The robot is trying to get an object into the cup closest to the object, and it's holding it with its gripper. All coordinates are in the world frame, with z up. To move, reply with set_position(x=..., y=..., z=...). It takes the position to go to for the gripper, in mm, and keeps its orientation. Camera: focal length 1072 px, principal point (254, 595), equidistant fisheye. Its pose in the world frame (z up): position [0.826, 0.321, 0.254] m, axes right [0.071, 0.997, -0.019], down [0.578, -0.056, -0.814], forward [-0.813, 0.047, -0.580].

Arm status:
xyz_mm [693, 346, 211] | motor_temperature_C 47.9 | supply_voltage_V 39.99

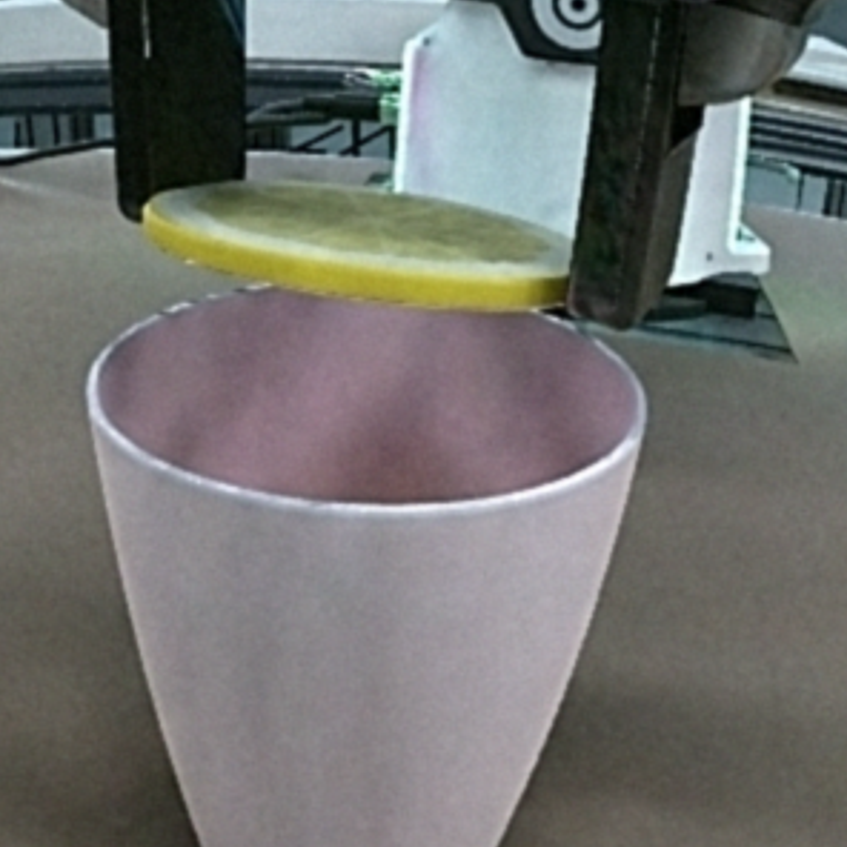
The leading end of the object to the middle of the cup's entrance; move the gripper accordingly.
set_position(x=694, y=346, z=194)
